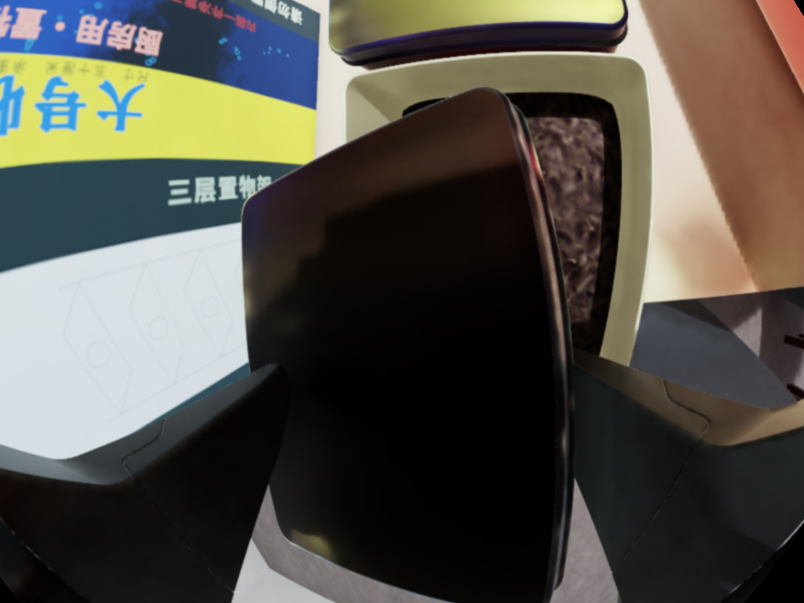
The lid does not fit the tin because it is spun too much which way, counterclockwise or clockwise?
counterclockwise

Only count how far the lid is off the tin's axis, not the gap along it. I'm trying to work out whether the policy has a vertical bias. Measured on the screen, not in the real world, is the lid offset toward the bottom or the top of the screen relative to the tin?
Bottom

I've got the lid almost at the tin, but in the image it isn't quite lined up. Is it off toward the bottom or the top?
bottom

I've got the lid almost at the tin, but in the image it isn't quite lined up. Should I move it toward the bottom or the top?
top

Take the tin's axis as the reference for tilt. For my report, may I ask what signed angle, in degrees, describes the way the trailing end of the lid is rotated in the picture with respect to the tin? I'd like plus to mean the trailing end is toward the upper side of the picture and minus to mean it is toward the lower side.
+15°

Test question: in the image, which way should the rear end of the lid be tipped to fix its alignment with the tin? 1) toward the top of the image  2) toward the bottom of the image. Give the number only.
2

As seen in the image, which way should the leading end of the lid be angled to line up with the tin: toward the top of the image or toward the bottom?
top

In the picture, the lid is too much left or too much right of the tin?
Too much left

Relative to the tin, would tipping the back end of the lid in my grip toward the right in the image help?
Yes
